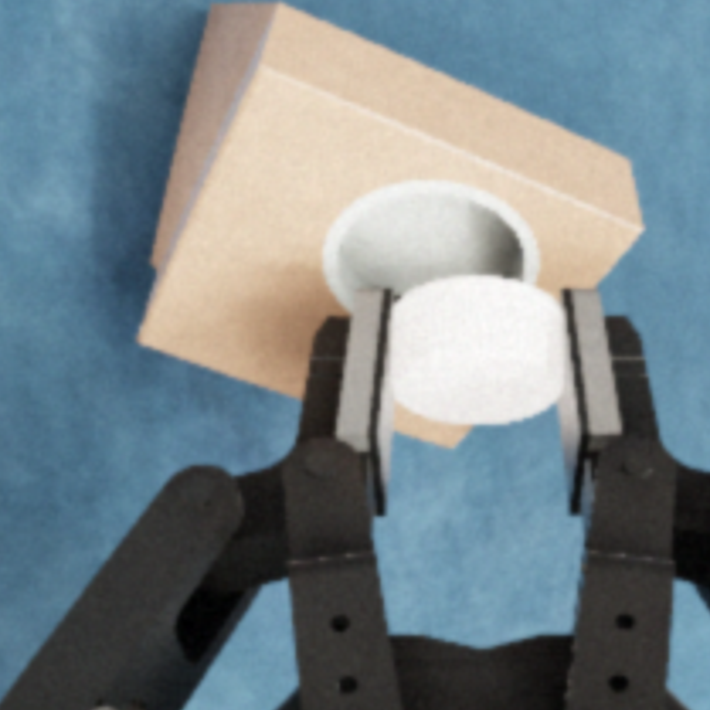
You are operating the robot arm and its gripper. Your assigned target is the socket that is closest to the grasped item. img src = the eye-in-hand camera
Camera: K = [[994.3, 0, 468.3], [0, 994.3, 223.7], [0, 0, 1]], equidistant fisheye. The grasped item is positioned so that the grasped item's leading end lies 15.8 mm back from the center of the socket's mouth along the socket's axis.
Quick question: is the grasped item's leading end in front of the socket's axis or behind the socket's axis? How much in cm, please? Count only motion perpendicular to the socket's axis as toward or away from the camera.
In front, 0.1 cm

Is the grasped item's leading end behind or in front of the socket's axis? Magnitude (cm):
In front, 0.1 cm

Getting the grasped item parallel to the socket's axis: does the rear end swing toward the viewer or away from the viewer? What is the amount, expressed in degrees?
Toward, 15°

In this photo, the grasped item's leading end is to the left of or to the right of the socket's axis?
Right

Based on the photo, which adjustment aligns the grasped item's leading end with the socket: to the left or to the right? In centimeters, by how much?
Left, 0.9 cm
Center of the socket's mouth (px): [430, 265]
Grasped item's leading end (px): [476, 320]
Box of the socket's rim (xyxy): [337, 192, 524, 330]
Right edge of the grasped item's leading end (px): [562, 321]
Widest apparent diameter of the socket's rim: 187 px
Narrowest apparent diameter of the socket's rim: 137 px
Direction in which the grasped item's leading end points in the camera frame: [0.01, -0.82, 0.57]
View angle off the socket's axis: 43°
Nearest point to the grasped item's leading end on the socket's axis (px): [429, 323]
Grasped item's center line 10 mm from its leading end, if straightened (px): [477, 360]
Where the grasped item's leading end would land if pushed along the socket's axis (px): [475, 262]
